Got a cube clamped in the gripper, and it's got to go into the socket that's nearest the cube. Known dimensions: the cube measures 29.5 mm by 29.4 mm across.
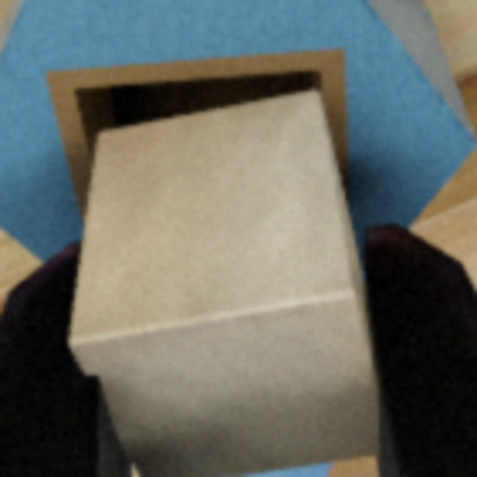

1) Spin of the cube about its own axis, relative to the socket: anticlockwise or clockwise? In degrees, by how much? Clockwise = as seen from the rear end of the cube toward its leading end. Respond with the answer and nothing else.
Anticlockwise, 8°
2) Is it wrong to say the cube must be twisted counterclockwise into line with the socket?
Yes
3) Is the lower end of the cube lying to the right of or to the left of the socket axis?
Right
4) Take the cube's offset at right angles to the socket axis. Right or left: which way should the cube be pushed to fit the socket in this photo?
It should be pushed to the left.
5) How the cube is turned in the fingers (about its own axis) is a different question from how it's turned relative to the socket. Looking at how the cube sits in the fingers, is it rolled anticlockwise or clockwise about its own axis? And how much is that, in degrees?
Anticlockwise, 8°
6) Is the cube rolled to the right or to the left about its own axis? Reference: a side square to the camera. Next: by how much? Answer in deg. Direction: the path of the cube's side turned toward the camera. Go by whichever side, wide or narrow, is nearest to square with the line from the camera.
Left, 11°
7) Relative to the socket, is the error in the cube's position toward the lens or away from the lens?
Away from the lens
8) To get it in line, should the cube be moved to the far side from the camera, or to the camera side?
To the camera side, 3.0 mm.
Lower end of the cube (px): [232, 186]
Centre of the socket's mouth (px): [209, 167]
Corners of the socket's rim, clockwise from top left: [73, 88], [320, 69], [328, 237], [112, 253]
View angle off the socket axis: 47°
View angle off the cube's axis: 48°
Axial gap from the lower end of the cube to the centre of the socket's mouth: 0.5 mm
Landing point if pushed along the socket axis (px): [232, 183]
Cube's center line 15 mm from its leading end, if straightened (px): [234, 282]
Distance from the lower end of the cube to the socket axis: 4.4 mm
